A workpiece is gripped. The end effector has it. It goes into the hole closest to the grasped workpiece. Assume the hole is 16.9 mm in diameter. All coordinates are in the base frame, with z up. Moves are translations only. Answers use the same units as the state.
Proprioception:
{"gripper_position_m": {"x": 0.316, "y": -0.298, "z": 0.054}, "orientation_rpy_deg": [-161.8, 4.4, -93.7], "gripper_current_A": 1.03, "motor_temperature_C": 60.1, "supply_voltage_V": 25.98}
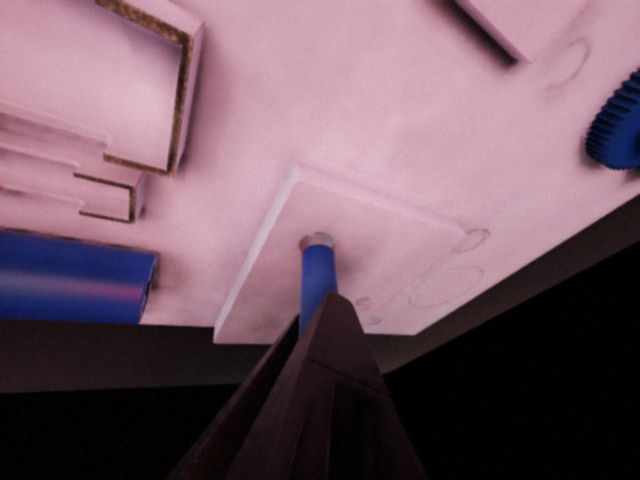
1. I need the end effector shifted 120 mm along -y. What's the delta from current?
{"x": 0.000, "y": -0.120, "z": 0.000}
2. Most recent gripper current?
1.03 A
